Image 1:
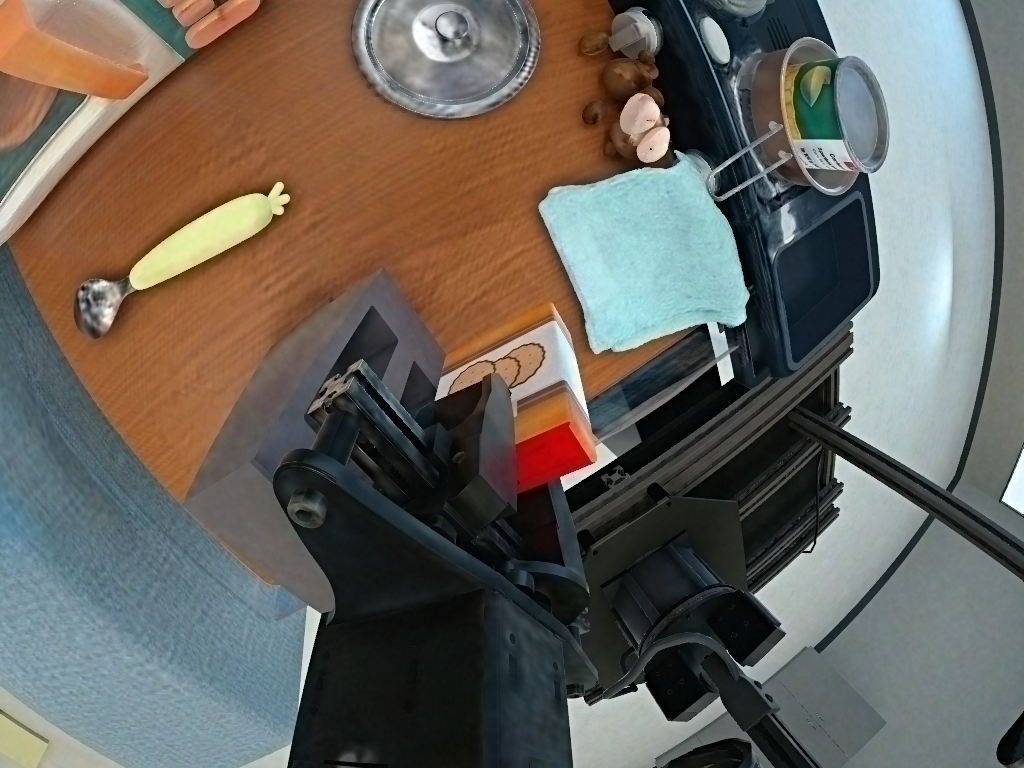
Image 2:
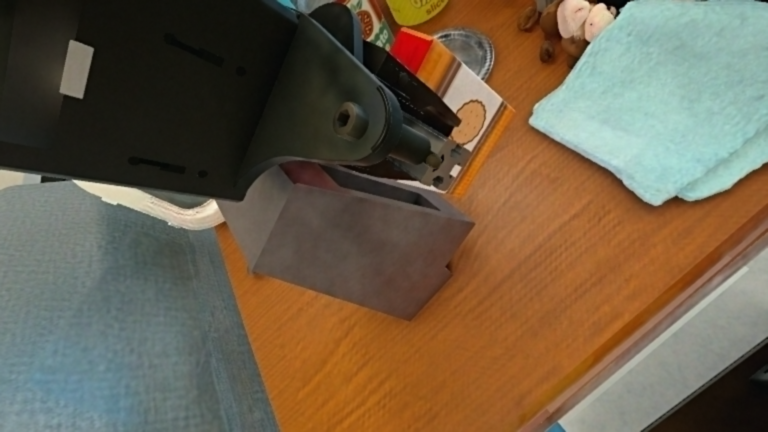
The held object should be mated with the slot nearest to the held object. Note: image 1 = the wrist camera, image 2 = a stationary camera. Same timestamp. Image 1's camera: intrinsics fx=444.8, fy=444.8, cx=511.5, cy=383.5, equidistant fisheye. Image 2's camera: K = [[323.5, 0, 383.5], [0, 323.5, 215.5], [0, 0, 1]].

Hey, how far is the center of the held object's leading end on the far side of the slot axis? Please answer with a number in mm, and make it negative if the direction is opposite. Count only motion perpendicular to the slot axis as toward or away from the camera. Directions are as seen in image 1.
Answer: 5

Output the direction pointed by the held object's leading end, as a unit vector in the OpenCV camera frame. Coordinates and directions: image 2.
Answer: [-0.46, 0.83, 0.32]

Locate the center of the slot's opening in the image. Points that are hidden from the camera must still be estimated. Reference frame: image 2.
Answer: [388, 190]

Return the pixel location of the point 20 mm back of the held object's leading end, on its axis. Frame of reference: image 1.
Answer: [494, 402]

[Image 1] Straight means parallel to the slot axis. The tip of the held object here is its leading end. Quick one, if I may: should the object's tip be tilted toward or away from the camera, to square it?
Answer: Toward

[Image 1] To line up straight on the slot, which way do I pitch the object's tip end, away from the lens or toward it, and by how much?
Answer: Toward the lens, 2°

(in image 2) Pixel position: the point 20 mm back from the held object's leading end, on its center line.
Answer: [433, 138]

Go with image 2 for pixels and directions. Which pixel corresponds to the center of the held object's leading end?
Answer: [410, 179]

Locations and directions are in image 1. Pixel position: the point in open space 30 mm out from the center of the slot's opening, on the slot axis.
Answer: [487, 394]

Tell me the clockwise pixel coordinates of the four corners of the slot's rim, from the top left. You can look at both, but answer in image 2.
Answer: [316, 163], [420, 193], [441, 211], [339, 186]

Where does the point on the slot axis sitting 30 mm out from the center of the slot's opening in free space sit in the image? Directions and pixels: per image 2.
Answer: [423, 132]

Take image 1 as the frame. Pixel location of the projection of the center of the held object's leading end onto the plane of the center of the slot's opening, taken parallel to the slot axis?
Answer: [422, 437]

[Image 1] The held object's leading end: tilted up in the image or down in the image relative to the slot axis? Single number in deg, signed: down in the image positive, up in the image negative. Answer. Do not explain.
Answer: 0

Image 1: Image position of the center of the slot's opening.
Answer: [412, 431]

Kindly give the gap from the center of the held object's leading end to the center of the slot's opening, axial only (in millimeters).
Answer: 10

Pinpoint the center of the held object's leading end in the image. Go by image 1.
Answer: [445, 425]

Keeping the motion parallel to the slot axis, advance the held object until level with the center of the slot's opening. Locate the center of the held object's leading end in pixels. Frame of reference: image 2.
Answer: [398, 197]

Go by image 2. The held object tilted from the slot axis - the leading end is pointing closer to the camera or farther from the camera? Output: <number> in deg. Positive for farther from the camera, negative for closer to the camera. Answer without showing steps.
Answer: 1
